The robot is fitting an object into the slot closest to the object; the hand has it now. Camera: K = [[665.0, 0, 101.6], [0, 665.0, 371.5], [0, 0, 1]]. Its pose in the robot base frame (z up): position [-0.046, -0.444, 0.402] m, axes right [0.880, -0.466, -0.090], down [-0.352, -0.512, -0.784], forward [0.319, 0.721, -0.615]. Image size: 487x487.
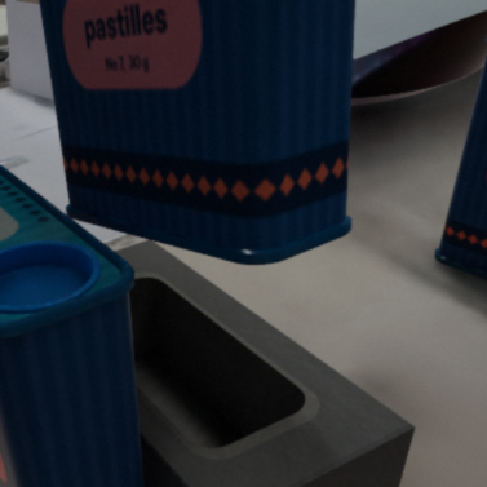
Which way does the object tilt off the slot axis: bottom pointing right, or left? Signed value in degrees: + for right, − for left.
+3.0
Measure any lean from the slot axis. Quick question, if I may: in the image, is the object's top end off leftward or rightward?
It is off 3.0° leftward.
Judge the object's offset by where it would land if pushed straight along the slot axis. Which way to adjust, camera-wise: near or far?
Near.
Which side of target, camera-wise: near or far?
Far.
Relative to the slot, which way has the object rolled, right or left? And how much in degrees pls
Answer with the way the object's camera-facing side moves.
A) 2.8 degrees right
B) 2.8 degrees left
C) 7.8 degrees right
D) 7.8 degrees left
C
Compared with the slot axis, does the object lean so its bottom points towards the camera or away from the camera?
towards
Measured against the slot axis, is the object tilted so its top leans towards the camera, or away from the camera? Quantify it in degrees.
10.2 degrees away
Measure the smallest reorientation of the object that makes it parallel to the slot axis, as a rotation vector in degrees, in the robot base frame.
[10, -3, 0]
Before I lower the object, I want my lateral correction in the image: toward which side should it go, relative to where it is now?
The left.
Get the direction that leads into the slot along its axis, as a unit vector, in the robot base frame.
[0.00, 0.00, -1.00]
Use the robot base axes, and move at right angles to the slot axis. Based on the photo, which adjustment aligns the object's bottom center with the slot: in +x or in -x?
-x
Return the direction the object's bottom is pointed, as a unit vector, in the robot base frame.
[-0.05, -0.18, -0.98]
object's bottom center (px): (191, 221)
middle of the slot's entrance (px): (173, 348)
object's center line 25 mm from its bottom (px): (184, 122)
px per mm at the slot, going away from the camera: 2.0
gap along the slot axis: 39.8 mm
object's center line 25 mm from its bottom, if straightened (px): (190, 126)
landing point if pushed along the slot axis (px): (192, 342)
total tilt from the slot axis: 10.6 degrees
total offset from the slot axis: 6.3 mm
